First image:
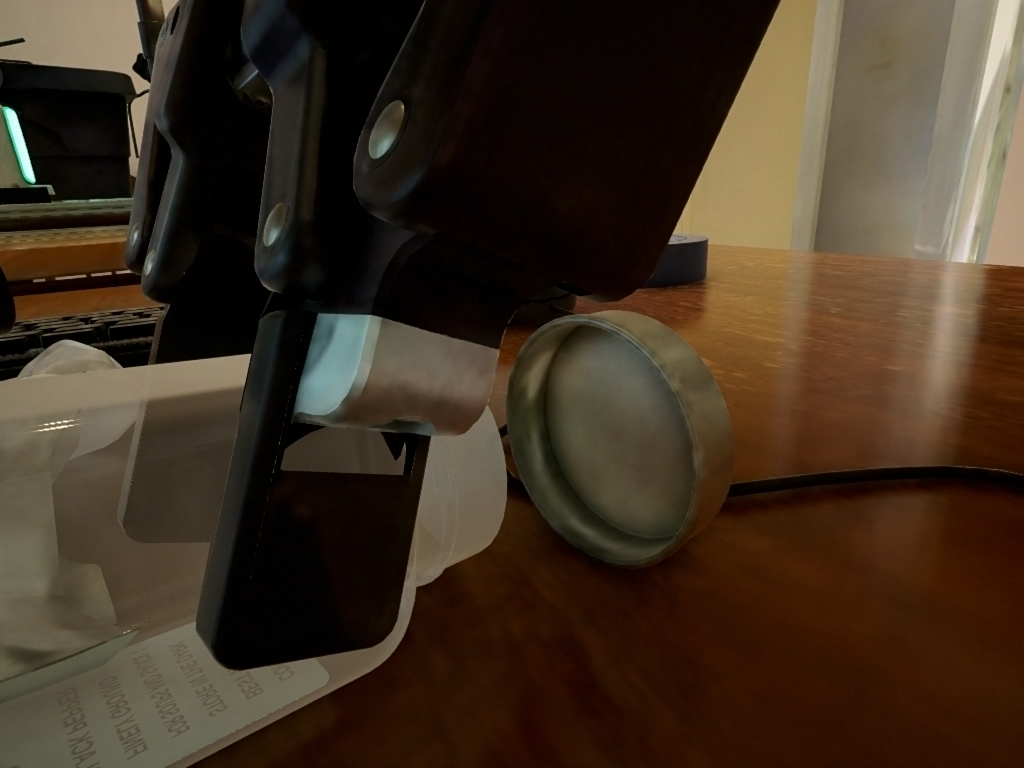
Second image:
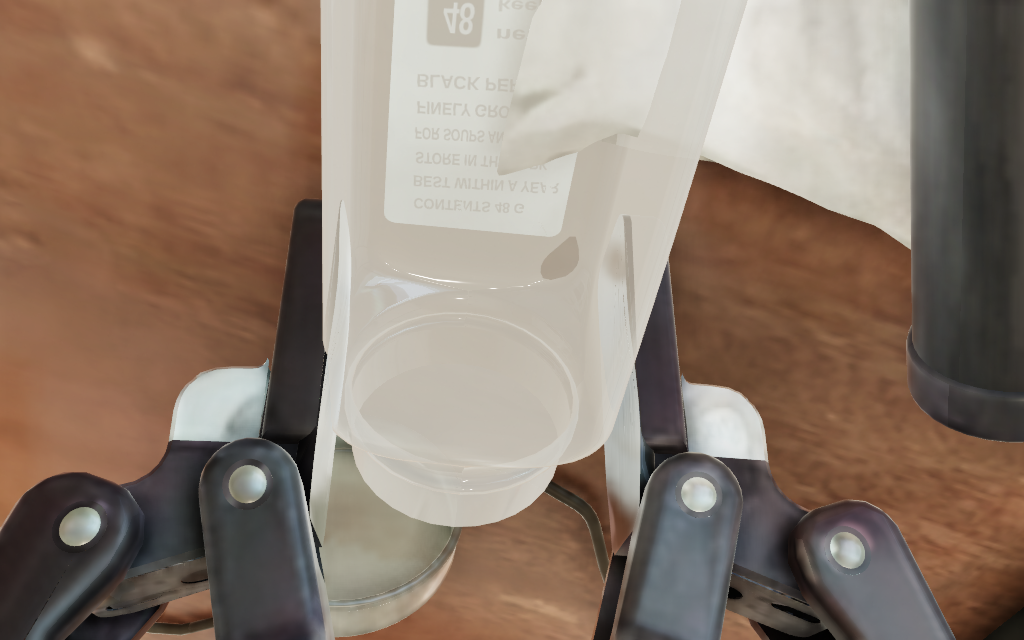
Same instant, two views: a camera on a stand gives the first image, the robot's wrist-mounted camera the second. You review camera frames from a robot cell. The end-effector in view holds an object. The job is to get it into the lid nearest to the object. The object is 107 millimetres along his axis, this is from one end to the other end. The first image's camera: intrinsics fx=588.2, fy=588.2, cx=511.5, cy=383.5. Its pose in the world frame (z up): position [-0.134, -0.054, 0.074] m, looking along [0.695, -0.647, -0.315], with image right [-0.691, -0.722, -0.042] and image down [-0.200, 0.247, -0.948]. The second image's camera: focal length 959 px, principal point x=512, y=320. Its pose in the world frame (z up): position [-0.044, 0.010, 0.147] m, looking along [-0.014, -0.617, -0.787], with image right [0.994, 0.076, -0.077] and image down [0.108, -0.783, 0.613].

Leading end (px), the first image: x=444, y=455
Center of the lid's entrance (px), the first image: x=587, y=444
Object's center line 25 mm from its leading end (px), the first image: x=309, y=493
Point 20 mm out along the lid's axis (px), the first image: x=497, y=481
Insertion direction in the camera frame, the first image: [0.77, -0.22, 0.60]
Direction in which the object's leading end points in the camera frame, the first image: [0.76, -0.16, 0.63]
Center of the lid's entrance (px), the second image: x=342, y=500
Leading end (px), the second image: x=456, y=440
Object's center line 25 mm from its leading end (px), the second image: x=471, y=338
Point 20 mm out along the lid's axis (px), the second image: x=346, y=424
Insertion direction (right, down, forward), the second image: [-0.14, 0.77, 0.62]
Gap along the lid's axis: 17.4 mm
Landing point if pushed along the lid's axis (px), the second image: x=446, y=504
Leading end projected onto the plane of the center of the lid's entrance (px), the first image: x=517, y=429
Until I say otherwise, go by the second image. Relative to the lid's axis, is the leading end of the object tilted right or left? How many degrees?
Right, 1°
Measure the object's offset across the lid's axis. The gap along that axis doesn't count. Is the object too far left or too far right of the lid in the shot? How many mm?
Right, 19.2 mm
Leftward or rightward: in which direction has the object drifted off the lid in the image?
Rightward
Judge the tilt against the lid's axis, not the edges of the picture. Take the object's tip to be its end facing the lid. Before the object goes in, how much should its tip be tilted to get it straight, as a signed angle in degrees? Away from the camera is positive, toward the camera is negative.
-4°
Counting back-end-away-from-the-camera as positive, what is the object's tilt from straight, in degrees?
-4 degrees
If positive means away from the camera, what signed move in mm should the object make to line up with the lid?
-1.1 mm
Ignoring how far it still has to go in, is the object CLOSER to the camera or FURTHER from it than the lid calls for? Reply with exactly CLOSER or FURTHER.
FURTHER
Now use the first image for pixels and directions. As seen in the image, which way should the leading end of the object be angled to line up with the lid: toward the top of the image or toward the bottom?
top
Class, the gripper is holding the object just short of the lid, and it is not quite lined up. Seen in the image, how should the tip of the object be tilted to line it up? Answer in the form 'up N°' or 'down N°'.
up 3°
